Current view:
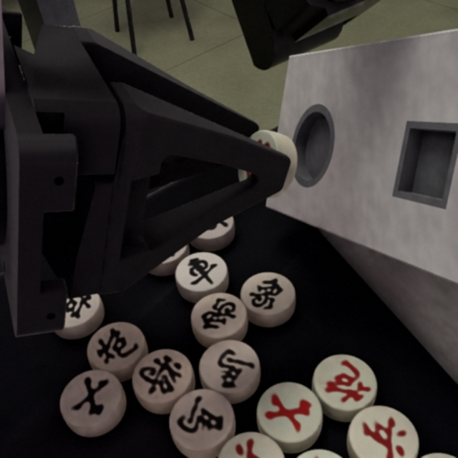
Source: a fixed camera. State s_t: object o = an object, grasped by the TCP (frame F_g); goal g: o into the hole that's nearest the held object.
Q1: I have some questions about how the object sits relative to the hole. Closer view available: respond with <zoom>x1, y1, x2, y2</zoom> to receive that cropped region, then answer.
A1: <zoom>220, 100, 430, 310</zoom>
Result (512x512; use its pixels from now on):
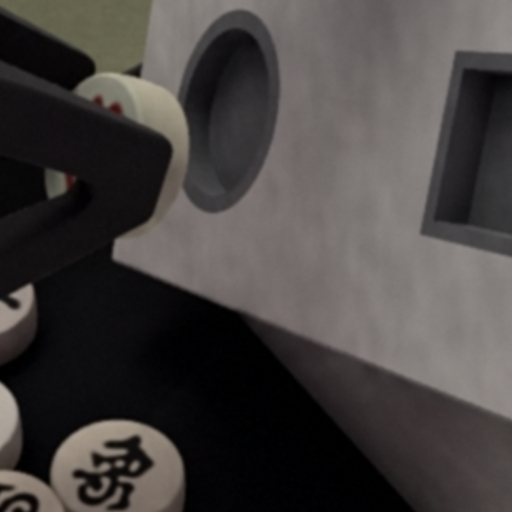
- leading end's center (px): (138, 162)
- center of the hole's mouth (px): (222, 112)
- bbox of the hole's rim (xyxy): [181, 28, 269, 195]
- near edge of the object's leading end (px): (188, 172)
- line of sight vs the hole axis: 60°
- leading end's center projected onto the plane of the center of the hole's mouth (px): (266, 179)

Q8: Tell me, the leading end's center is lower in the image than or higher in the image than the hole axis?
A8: lower

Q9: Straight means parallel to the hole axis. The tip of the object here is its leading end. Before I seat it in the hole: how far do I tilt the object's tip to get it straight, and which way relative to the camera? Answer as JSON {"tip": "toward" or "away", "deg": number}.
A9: {"tip": "toward", "deg": 11}

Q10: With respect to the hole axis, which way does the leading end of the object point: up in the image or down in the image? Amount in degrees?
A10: 5° down

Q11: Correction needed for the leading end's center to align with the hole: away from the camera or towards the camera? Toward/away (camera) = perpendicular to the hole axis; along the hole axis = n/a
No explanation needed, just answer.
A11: away

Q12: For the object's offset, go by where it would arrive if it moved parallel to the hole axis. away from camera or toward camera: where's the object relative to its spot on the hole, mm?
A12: toward camera, 18.6 mm
